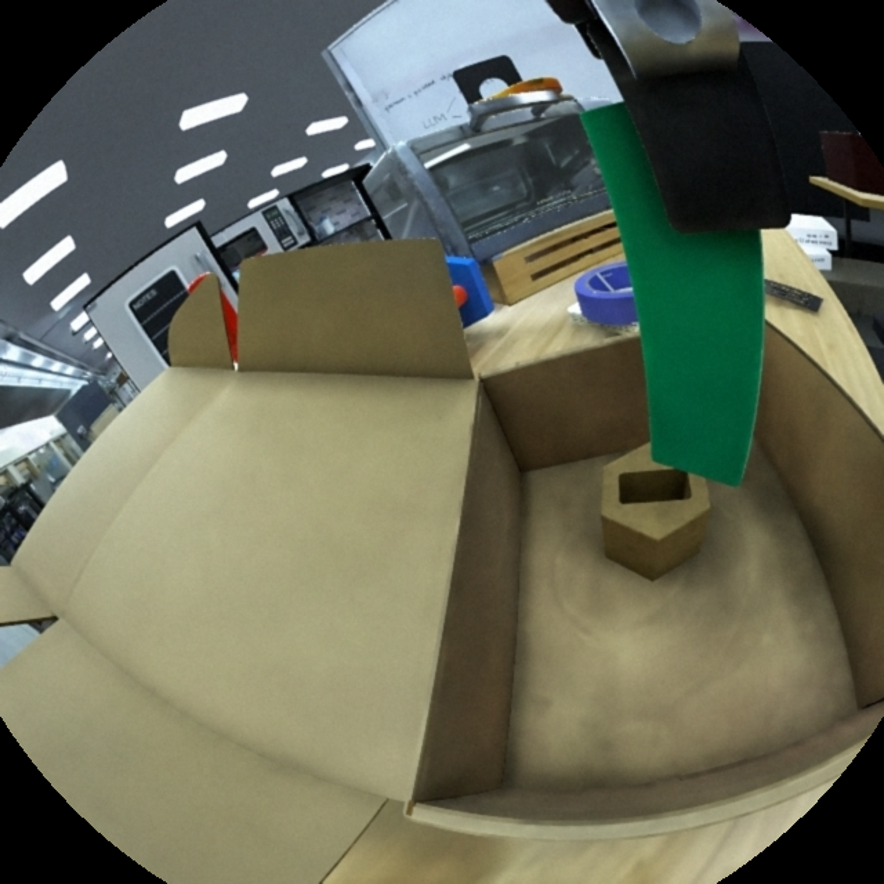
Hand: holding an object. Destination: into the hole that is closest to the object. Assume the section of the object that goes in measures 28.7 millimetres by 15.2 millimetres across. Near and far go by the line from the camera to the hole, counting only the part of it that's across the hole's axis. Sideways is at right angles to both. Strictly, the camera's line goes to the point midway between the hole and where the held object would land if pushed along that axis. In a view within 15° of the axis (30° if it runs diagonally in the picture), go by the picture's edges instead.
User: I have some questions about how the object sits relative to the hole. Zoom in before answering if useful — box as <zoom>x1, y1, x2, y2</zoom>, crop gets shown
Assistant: <zoom>424, 190, 884, 650</zoom>
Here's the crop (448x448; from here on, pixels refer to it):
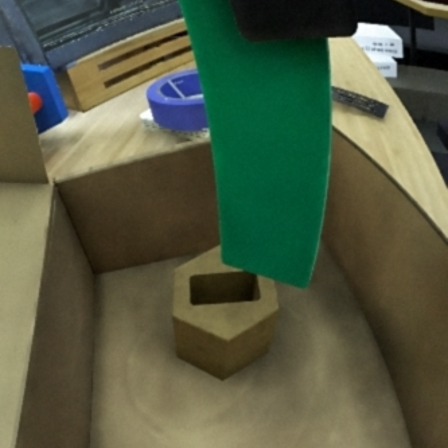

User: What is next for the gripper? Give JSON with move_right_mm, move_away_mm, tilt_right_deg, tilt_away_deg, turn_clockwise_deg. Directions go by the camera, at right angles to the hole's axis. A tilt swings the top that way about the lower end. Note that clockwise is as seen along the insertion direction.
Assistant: {"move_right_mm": -15.8, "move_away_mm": 15.7, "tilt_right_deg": 0, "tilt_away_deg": 0, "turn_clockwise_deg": -28}
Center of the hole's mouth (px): (224, 287)
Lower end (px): (269, 258)
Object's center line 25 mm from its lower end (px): (273, 189)
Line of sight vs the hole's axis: 40 degrees
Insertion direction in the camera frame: [0.40, 0.72, 0.56]
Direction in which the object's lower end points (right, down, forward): [0.40, 0.73, 0.56]
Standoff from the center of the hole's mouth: 33.5 mm
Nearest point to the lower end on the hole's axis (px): (223, 223)
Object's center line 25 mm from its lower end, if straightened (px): (274, 189)
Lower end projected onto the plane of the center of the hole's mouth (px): (259, 323)
